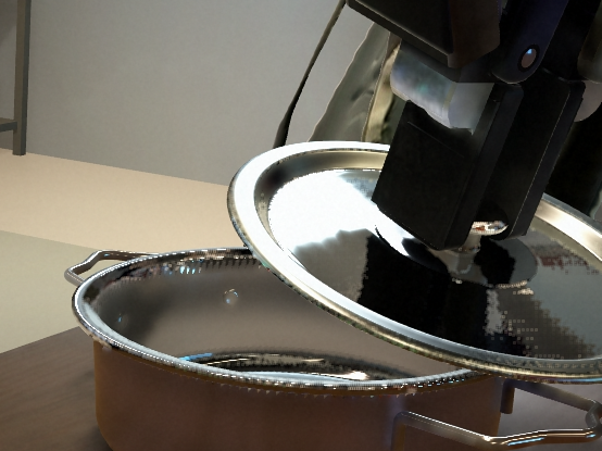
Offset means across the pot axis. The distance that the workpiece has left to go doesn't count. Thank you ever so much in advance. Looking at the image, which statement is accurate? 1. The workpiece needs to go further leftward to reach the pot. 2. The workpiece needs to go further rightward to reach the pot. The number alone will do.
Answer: 1
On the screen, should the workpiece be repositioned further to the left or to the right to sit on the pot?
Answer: It should be repositioned further to the left.
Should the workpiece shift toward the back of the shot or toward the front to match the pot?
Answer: Toward the front
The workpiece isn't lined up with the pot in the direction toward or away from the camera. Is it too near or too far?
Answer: Too far
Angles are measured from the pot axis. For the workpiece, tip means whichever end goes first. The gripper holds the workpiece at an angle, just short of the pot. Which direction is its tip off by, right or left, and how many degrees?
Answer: Left, 12 degrees
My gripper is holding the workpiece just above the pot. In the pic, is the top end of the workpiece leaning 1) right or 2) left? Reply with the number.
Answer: 1
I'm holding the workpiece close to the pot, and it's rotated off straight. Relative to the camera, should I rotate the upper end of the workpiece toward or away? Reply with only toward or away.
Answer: away
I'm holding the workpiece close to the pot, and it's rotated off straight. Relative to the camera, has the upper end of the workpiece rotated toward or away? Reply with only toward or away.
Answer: toward
